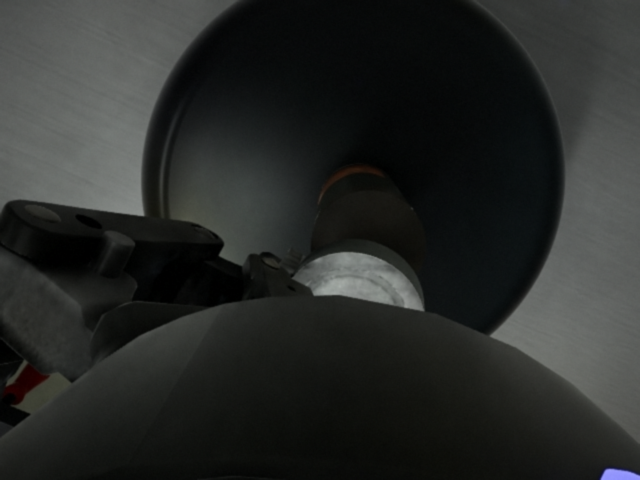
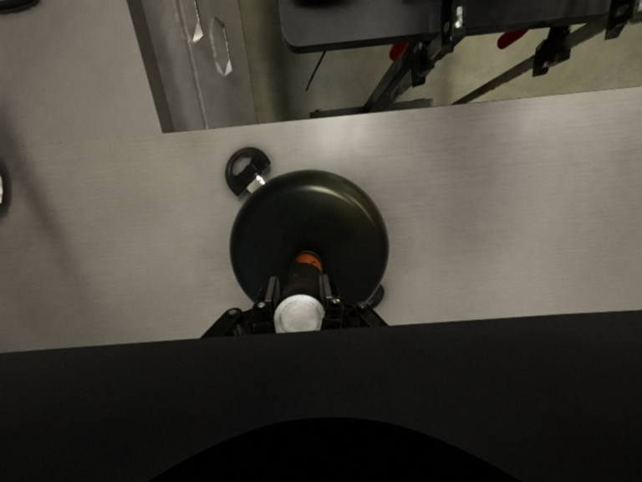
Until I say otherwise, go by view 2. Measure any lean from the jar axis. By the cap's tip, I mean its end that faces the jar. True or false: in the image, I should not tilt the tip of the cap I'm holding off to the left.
True
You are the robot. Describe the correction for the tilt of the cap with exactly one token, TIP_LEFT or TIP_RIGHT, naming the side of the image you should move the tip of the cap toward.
TIP_RIGHT
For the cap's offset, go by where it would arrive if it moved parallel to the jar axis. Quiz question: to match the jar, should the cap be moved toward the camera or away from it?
Away from it
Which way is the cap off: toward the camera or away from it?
Toward the camera, 10.3 mm.
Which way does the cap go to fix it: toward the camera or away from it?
Away from the camera, 10.3 mm.
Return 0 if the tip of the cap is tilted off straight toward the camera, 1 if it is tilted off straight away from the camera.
1
